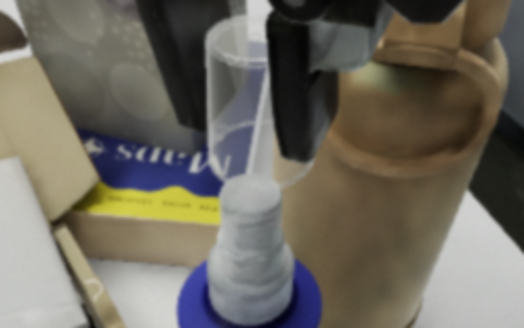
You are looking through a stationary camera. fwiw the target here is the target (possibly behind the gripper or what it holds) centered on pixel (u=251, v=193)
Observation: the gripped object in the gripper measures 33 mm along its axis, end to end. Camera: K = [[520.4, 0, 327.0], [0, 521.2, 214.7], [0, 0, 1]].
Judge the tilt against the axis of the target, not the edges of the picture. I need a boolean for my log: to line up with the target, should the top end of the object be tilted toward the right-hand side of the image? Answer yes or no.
yes

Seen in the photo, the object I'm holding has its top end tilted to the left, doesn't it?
Yes

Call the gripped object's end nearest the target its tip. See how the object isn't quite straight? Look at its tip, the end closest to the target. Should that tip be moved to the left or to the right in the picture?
Left

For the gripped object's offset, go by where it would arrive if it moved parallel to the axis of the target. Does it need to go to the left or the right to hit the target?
left
